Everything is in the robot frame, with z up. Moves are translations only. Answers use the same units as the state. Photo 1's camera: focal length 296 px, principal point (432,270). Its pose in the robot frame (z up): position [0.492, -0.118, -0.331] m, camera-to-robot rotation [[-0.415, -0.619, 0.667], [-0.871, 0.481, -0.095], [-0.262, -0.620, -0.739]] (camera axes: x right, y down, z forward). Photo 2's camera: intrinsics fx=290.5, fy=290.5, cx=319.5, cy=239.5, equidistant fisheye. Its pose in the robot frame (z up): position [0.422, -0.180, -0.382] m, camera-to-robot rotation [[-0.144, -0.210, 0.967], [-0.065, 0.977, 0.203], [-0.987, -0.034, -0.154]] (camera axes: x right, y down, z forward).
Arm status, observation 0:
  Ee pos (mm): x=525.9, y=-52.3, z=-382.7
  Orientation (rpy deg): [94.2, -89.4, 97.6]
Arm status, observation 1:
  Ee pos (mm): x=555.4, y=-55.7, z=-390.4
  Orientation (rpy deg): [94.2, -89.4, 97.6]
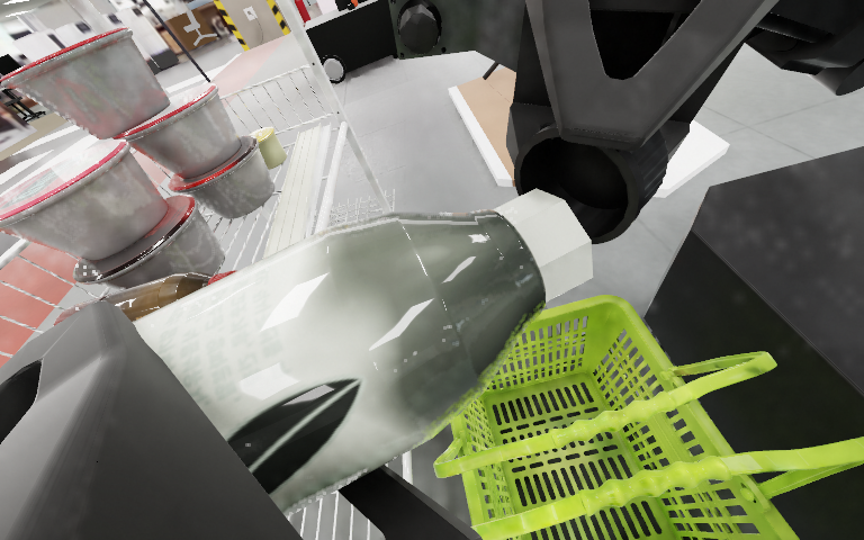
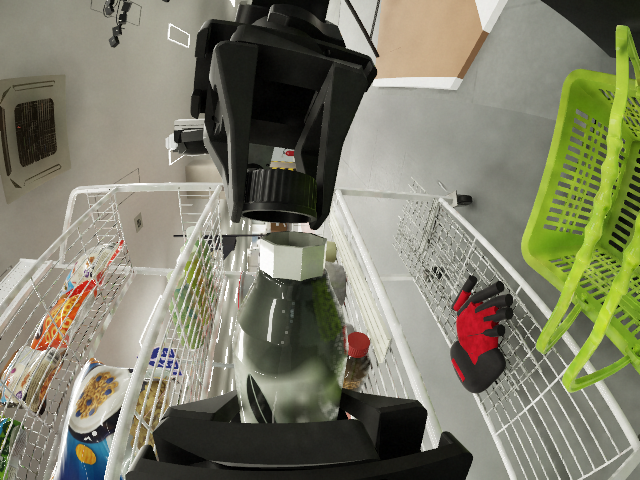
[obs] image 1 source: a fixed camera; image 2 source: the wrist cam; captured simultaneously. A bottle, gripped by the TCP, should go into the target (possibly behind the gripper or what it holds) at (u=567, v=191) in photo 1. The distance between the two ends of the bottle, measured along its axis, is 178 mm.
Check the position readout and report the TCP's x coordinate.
555.4 mm

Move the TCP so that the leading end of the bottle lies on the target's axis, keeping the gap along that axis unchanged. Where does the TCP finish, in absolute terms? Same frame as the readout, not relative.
x=558.2, y=-55.0, z=-383.0

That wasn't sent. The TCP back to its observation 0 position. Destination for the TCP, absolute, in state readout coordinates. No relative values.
x=525.9, y=-52.3, z=-382.7
